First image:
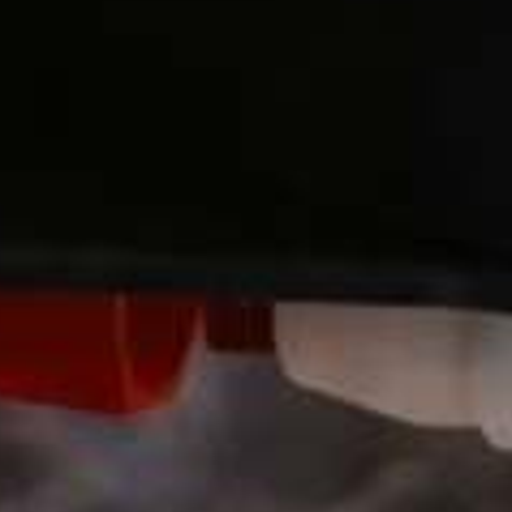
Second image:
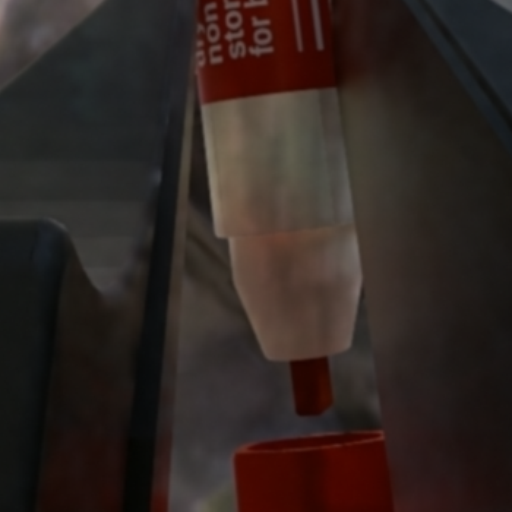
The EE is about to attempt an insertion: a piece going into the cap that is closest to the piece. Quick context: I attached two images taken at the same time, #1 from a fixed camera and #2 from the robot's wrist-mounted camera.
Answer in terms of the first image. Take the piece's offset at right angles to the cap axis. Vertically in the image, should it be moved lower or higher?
Higher

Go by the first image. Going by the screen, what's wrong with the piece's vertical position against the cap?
It's low

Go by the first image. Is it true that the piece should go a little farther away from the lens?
No

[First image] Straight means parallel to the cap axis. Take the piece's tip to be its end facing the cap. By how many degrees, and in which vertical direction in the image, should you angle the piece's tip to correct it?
6° up

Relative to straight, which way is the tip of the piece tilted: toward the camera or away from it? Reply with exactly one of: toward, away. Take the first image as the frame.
away

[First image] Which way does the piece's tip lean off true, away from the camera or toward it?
Away

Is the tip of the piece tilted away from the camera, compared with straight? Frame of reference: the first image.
Yes
